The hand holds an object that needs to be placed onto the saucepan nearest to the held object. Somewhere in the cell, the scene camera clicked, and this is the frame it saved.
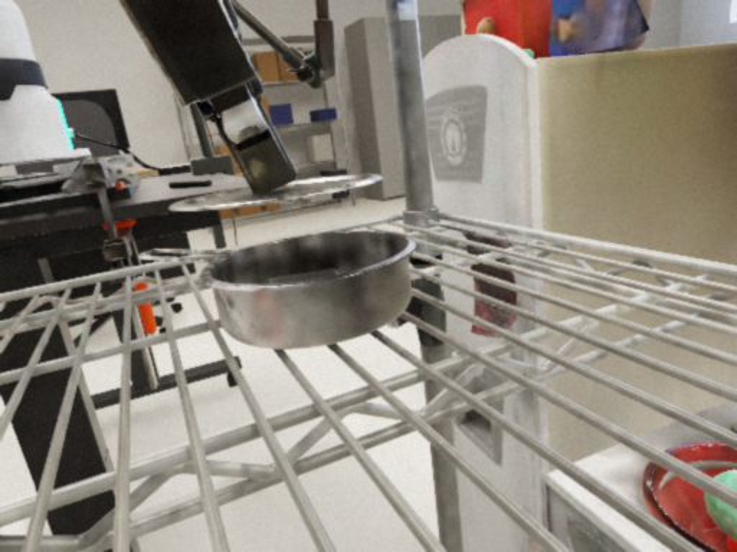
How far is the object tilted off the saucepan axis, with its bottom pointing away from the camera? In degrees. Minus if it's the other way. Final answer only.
-1

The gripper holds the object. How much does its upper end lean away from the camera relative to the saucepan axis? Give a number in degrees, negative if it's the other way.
1

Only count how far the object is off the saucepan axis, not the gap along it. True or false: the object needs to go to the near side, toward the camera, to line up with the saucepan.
True

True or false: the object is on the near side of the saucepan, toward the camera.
False
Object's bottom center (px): (279,194)
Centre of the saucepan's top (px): (309,252)
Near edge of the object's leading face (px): (278,205)
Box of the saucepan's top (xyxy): [200, 228, 416, 286]
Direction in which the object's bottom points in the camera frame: [0.13, 0.96, 0.26]
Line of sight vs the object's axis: 86°
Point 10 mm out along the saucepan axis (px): (306,231)
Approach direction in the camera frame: [0.12, 0.95, 0.28]
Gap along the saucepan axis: 27 mm
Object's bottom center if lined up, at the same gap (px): (300,194)
